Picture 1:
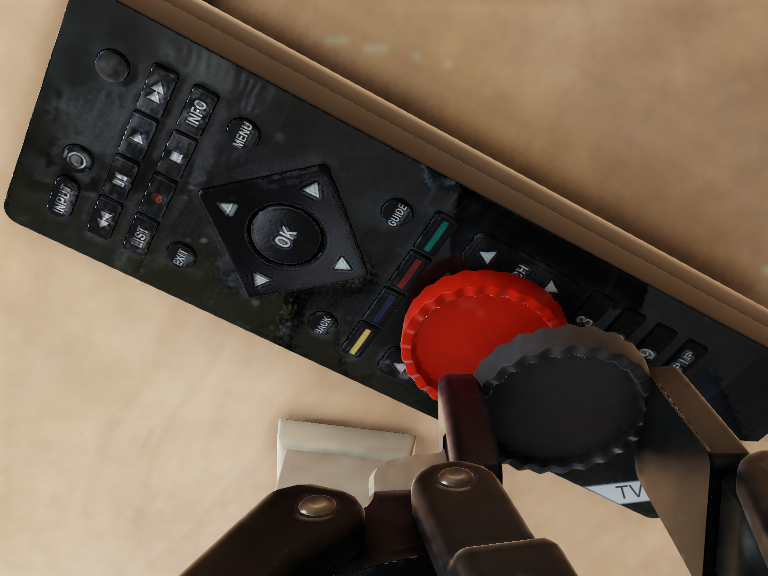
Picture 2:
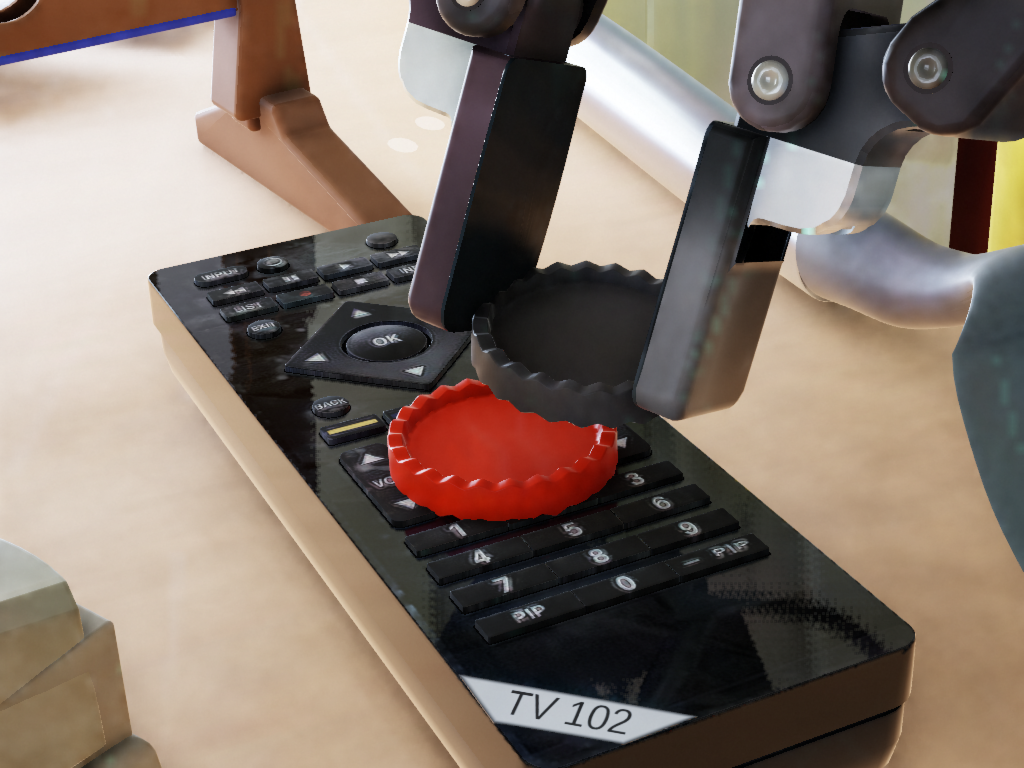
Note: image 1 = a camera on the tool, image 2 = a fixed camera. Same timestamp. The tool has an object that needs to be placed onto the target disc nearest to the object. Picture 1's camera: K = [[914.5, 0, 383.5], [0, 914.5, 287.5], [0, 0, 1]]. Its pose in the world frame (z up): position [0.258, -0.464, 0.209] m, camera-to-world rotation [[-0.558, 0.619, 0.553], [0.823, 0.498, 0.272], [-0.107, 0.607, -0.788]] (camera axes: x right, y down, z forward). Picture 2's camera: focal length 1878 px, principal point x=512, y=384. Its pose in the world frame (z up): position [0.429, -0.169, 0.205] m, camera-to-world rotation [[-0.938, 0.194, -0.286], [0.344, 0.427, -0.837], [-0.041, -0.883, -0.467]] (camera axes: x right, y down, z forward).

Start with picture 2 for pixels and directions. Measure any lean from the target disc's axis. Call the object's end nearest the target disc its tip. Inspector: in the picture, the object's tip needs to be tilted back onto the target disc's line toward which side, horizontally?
Right
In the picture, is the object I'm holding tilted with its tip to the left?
Yes
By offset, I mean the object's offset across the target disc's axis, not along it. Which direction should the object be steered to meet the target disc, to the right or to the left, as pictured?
It should be steered to the left.
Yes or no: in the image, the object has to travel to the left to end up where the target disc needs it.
Yes
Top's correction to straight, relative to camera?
6° away from the camera.
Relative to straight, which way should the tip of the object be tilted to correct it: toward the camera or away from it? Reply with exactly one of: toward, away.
toward
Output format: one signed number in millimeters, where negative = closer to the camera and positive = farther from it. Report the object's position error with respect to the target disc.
-4
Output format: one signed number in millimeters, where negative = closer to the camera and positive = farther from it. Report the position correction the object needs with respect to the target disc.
4
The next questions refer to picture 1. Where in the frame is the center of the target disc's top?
x=484, y=354
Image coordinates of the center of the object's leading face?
x=556, y=389
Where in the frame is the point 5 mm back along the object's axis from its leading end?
x=560, y=410
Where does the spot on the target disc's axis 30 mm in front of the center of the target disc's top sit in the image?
x=480, y=472
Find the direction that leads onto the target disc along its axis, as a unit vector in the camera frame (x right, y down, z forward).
[0.11, -0.61, 0.79]
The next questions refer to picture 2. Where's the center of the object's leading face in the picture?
x=590, y=360
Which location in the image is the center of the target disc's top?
x=501, y=426
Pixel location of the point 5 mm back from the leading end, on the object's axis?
x=592, y=330
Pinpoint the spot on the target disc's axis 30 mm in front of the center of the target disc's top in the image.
x=492, y=234
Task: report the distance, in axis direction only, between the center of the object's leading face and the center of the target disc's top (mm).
12 mm
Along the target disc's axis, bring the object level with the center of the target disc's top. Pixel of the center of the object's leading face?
x=592, y=439
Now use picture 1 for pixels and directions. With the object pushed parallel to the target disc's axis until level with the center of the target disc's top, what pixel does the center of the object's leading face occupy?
x=553, y=344
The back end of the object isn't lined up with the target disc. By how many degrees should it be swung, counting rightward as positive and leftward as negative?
-7°
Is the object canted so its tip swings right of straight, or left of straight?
Left
